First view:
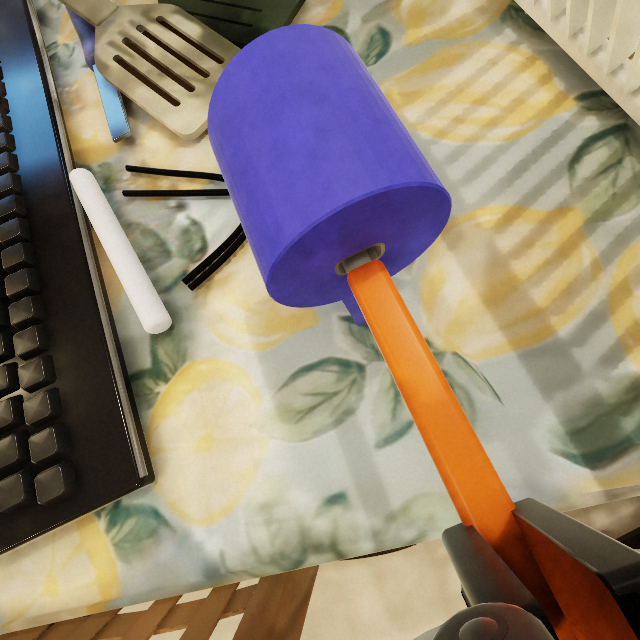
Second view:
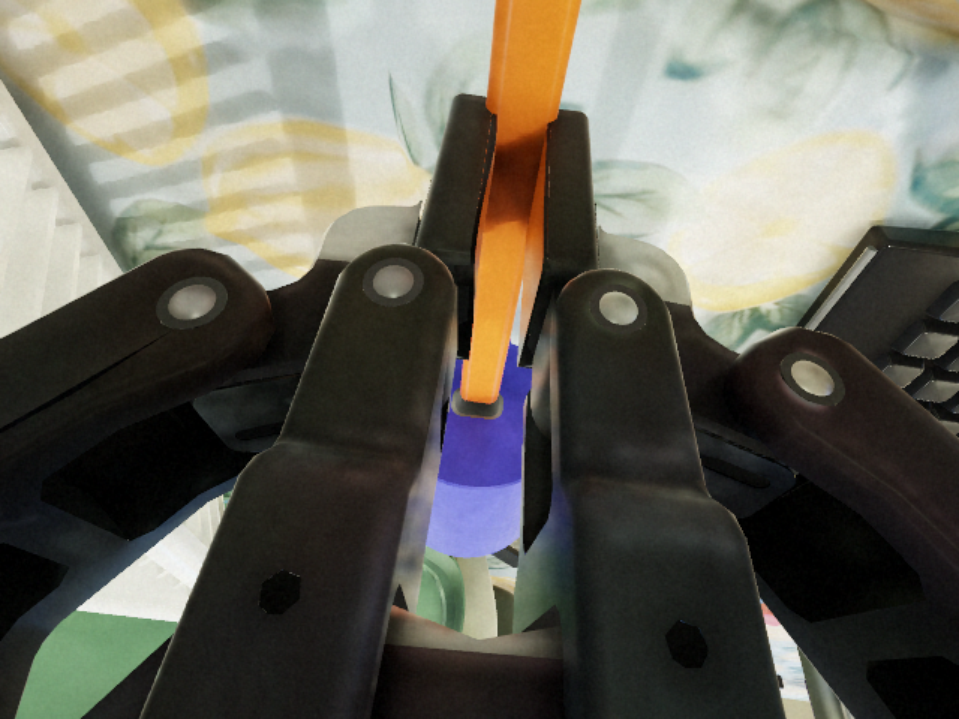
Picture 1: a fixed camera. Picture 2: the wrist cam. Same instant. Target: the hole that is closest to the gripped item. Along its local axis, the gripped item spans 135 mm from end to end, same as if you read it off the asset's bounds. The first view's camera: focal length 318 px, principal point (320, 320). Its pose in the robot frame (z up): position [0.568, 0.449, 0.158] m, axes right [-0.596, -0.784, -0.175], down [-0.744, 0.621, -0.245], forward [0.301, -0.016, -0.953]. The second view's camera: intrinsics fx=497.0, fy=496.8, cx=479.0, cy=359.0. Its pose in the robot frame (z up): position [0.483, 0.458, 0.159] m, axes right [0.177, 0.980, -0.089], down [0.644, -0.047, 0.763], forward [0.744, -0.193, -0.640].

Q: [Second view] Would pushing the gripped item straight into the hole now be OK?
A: Not yet. Tilt the gripped item's rear end 5 degrees away from the viewer, pivoting on its leading end. Move the gripped item 1.5 mm toward the viewer. Then slide it straight in.
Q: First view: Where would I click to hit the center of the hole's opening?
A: (359, 260)
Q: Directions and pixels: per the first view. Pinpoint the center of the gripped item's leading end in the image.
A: (362, 267)
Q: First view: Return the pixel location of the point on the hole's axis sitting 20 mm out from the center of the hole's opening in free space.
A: (391, 322)
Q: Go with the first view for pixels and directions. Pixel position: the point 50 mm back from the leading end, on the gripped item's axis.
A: (452, 445)
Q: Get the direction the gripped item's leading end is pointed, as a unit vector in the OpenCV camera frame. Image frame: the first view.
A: [-0.36, -0.86, 0.37]
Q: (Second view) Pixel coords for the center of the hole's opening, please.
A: (477, 402)
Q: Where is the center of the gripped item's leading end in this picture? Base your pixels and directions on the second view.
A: (478, 395)
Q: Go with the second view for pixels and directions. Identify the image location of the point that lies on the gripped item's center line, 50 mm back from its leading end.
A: (496, 274)
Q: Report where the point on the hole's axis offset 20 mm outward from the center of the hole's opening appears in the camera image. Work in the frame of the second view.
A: (483, 359)
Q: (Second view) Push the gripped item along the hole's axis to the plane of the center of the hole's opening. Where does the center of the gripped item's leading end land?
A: (478, 398)
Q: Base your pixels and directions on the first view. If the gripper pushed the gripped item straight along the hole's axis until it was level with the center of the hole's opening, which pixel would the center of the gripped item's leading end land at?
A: (359, 262)
